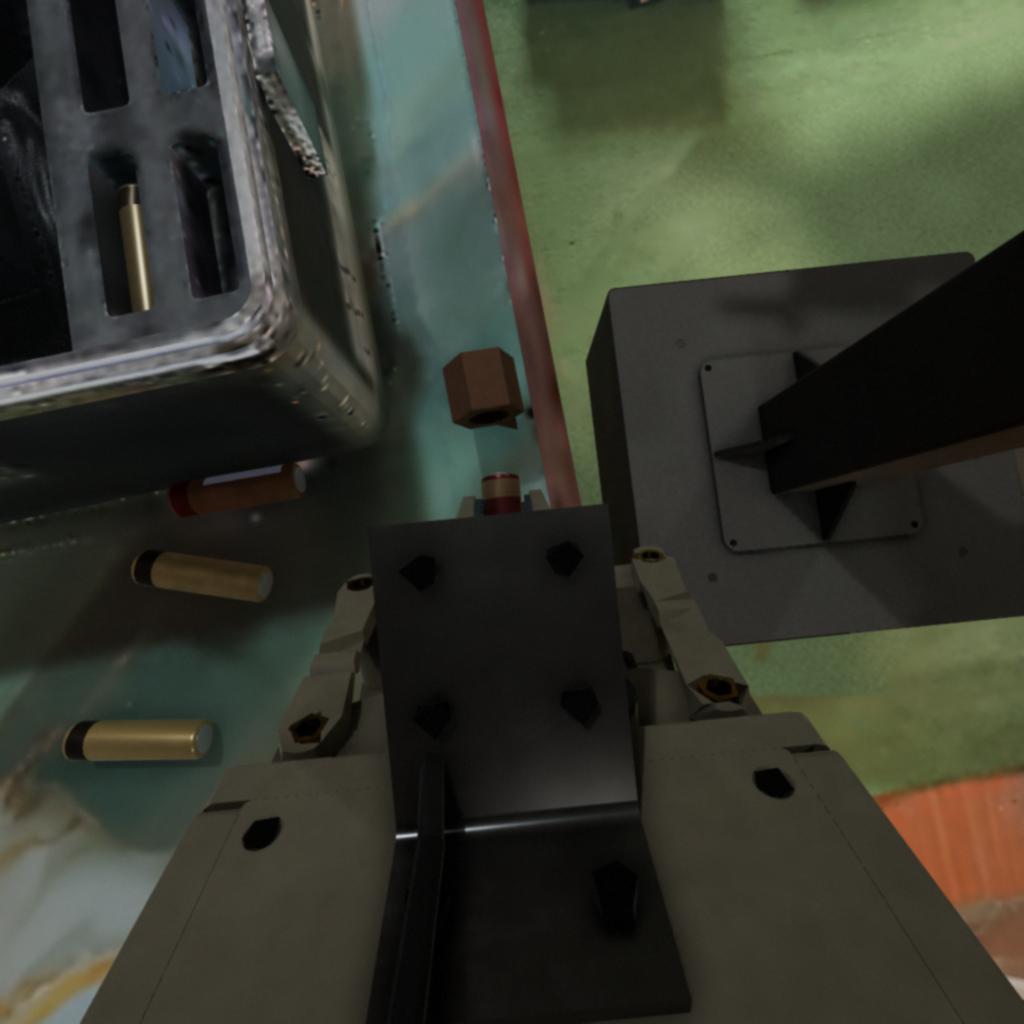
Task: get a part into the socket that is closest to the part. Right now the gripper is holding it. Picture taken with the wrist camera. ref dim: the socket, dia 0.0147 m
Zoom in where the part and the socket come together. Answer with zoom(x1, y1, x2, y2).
zoom(420, 360, 580, 520)
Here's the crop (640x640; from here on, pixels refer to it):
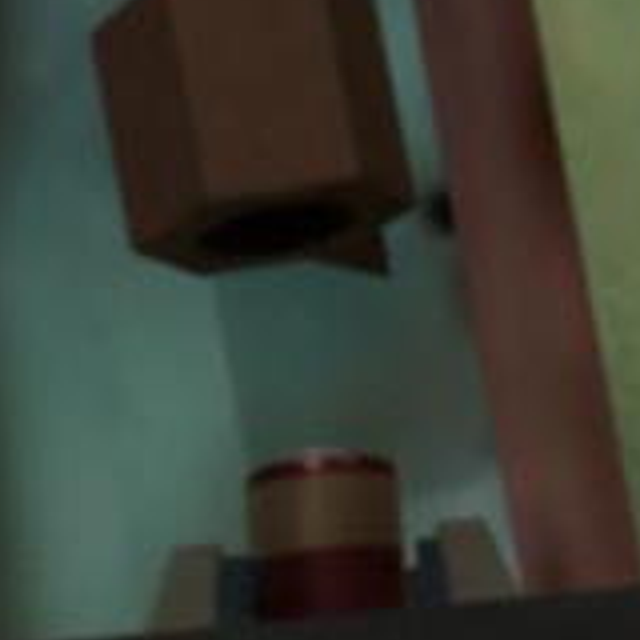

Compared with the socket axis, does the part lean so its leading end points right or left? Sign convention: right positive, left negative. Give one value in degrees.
6

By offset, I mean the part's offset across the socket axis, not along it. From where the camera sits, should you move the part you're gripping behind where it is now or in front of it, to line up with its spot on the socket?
In front

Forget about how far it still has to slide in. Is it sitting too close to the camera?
No
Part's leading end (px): x=317, y=452
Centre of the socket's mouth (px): x=276, y=230
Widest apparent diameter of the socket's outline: 164 px
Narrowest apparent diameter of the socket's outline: 47 px
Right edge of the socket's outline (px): x=357, y=214
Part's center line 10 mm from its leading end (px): x=328, y=561
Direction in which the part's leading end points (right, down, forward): [-0.09, -0.99, 0.09]
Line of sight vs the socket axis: 74°
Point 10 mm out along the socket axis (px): x=297, y=337
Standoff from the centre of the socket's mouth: 20.0 mm
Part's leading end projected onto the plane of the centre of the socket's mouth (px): x=275, y=241
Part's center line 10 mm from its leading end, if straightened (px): x=339, y=559
